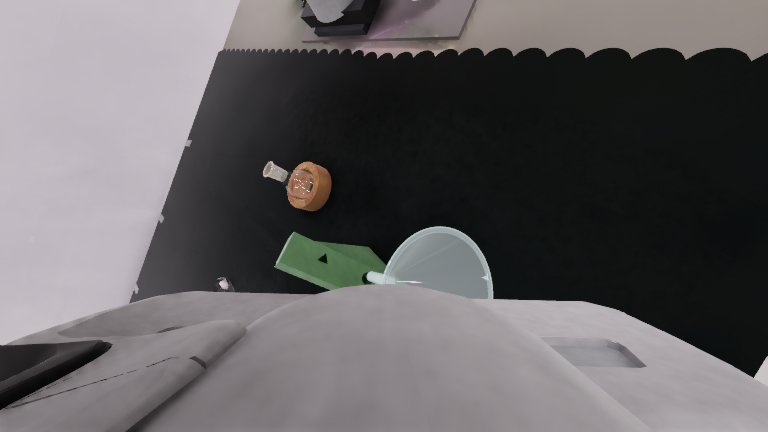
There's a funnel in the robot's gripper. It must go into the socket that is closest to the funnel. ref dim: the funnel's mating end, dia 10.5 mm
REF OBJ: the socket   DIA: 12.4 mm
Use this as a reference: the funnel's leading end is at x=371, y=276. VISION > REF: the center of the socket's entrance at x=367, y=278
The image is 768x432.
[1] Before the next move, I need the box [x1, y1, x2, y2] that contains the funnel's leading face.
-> [366, 271, 375, 281]
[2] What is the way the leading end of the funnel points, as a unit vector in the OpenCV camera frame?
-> [-0.46, 0.08, 0.88]
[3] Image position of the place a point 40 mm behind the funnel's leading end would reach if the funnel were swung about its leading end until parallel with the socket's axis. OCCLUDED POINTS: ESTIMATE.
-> x=392, y=270
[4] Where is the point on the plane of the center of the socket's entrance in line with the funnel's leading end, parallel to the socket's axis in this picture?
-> x=369, y=276
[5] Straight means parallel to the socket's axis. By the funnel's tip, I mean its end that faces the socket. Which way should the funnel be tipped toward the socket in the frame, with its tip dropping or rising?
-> dropping
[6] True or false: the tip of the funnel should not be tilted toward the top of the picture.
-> True
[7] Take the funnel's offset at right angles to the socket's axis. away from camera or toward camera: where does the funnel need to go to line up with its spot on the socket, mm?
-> toward camera, 3.2 mm
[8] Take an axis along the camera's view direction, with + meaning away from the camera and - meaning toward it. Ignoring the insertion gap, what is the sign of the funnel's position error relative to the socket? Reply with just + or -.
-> +
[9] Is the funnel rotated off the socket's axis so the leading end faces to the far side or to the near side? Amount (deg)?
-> Far side, 7°
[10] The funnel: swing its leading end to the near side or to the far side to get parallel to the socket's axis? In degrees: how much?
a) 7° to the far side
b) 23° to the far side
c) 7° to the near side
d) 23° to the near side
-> c
